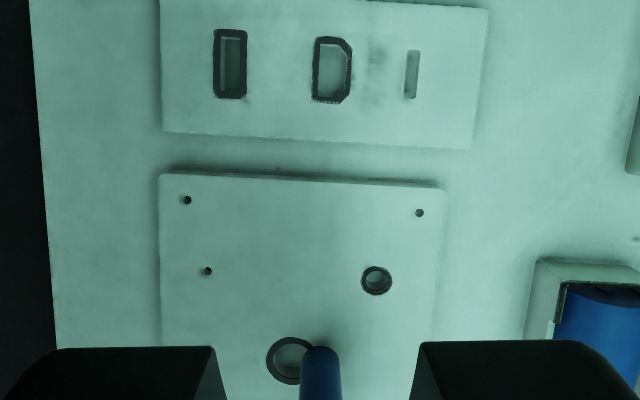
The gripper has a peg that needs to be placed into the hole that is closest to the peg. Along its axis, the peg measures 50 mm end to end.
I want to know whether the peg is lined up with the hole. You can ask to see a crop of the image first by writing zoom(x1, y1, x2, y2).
zoom(230, 240, 390, 400)
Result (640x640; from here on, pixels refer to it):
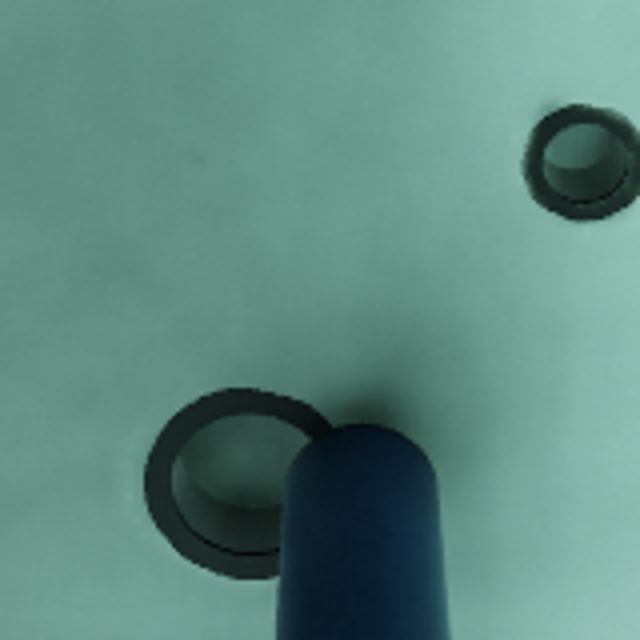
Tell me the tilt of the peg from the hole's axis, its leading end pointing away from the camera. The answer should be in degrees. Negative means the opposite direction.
1
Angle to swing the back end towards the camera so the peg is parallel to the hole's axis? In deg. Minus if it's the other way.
-1
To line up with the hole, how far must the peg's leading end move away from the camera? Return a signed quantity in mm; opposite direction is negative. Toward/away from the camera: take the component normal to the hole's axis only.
2
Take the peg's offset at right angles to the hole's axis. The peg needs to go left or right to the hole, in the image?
Left
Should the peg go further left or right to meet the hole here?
left
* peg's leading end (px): (361, 491)
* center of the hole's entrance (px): (250, 486)
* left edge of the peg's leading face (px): (283, 488)
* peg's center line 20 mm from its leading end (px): (362, 612)
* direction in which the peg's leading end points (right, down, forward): [-0.01, -0.20, 0.98]
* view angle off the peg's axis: 32 deg
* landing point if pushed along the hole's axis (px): (361, 475)
